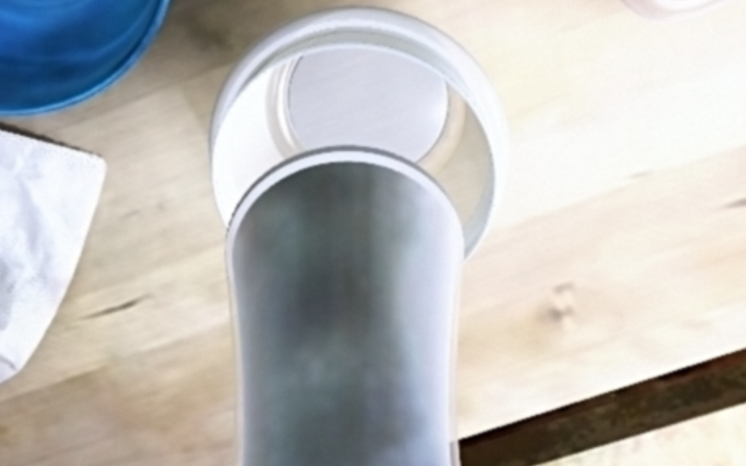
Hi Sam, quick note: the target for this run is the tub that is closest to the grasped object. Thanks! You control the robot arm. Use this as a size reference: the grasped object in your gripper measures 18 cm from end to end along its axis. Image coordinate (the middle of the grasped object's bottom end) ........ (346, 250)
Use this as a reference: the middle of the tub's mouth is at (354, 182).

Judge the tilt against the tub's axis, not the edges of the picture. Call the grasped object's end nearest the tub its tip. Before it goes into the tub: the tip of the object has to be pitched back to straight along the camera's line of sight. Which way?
Away from the lens

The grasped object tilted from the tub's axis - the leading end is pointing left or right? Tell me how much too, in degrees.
Left, 5 deg

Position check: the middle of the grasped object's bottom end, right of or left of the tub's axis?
Right

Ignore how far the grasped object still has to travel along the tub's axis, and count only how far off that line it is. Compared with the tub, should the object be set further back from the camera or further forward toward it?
Further forward

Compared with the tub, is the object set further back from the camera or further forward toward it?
Further back

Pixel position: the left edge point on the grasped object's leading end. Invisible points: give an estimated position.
(226, 238)

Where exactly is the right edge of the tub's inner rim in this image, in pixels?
(492, 204)

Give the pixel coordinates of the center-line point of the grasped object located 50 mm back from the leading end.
(347, 382)

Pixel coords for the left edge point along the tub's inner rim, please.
(213, 160)

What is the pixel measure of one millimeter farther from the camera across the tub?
3.1

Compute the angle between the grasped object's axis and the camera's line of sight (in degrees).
33 deg

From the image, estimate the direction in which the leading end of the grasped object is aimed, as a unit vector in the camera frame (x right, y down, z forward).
[-0.10, -0.38, 0.92]

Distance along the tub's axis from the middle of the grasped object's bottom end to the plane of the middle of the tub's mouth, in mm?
31.1 mm
